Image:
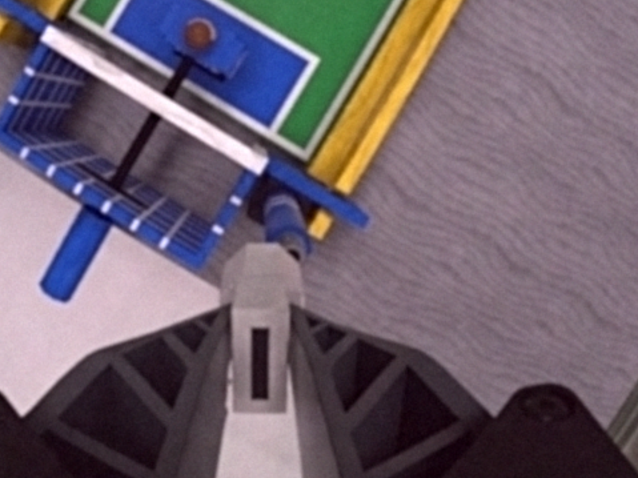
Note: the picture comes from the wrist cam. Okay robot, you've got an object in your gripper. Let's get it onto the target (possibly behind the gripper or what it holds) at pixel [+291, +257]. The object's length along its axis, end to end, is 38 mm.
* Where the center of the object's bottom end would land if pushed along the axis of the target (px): (262, 258)
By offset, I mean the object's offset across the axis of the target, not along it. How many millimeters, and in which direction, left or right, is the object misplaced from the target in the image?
7.3 mm, left
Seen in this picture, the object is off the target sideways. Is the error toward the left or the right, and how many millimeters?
Toward the left, 7.3 mm
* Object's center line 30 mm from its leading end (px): (260, 342)
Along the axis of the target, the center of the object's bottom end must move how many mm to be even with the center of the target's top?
Hard to tell from nearly end-on: roughly 10 to 27 mm. A side view would settle it.
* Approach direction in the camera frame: [0.00, 0.03, 1.00]
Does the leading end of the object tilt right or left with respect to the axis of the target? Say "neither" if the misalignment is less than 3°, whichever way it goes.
neither
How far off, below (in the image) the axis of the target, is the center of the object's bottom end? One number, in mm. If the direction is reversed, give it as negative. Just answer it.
0.1
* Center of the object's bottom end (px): (262, 277)
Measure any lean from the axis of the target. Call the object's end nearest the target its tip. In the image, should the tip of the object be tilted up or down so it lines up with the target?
down
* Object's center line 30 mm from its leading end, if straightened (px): (262, 320)
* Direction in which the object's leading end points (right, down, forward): [0.01, -0.11, 0.99]
